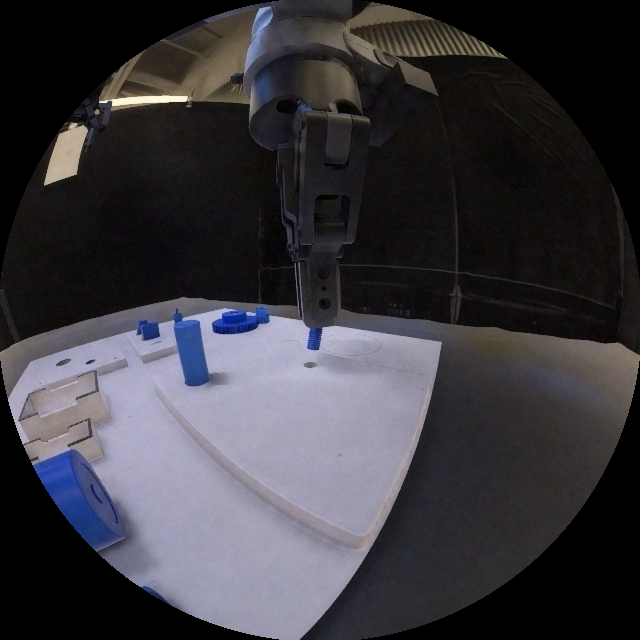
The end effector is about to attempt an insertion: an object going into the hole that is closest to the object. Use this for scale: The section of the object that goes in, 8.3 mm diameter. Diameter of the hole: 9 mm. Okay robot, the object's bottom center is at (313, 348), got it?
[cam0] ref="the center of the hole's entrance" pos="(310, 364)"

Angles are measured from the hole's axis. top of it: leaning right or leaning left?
right
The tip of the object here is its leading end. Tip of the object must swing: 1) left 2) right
2
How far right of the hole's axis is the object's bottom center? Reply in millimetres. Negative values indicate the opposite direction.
2.0
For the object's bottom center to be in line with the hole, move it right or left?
left
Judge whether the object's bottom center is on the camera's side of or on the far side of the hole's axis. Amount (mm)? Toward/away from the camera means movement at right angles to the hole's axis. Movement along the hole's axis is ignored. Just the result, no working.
0.7 mm to the far side
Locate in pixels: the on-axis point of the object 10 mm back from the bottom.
(315, 333)
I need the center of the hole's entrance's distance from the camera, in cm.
14.6 cm
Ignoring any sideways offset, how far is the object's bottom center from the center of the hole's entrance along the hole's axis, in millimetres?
11.1 mm
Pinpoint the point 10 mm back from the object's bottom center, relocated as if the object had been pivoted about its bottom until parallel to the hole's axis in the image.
(312, 333)
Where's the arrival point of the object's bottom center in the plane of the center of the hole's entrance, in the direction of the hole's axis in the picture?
(313, 364)
